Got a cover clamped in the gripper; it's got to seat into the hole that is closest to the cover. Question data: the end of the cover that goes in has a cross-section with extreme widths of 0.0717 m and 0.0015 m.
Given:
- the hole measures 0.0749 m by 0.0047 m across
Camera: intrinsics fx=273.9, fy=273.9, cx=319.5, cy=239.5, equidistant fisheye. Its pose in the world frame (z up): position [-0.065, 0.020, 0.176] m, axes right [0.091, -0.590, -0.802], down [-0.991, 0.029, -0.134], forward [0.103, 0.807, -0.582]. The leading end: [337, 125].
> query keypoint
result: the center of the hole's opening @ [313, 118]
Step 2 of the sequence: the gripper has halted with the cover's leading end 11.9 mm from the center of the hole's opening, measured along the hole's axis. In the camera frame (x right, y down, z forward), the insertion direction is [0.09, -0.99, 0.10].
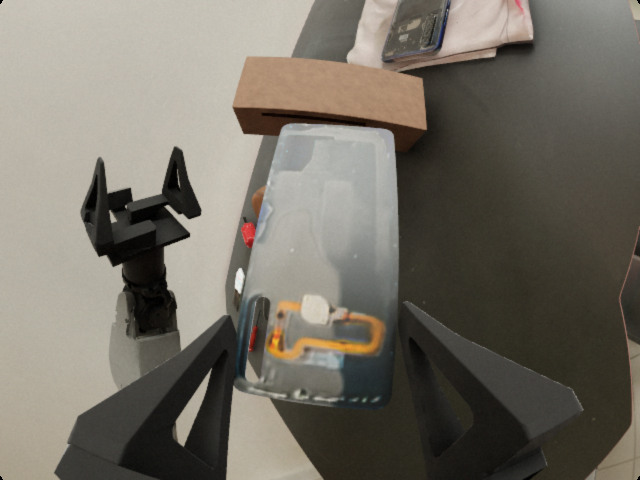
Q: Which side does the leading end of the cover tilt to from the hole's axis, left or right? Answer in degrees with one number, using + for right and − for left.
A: 0.7

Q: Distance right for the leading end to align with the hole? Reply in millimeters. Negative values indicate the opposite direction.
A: -16

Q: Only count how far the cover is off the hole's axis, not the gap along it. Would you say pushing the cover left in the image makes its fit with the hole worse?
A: No

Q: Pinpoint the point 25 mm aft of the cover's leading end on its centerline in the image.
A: [335, 152]

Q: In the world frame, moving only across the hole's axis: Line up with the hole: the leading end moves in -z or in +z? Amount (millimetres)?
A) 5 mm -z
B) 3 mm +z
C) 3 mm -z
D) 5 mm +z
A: D

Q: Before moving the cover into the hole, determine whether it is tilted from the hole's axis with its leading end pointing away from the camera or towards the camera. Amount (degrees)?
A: 18.5° away

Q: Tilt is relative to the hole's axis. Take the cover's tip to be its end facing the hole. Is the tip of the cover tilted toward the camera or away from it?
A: away

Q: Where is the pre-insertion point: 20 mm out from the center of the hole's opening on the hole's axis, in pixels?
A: [310, 142]

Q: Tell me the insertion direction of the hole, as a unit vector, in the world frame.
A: [1.00, 0.00, 0.00]

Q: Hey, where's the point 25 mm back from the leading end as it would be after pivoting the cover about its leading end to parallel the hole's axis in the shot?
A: [334, 159]

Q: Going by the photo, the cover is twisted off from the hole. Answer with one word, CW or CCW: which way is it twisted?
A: CCW

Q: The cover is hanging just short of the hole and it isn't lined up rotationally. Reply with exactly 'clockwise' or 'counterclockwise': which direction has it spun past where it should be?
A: counterclockwise

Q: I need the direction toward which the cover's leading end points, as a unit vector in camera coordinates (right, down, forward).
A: [0.09, -0.91, 0.41]

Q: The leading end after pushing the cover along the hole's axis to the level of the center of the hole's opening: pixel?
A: [338, 110]

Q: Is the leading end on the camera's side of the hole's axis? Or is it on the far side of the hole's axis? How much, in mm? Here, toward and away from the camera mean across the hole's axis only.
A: 14 mm to the camera's side

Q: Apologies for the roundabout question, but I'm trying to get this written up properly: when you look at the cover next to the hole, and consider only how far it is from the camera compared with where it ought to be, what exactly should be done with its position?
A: Move it farther from the camera

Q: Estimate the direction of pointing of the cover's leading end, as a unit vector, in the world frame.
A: [0.95, 0.25, -0.19]
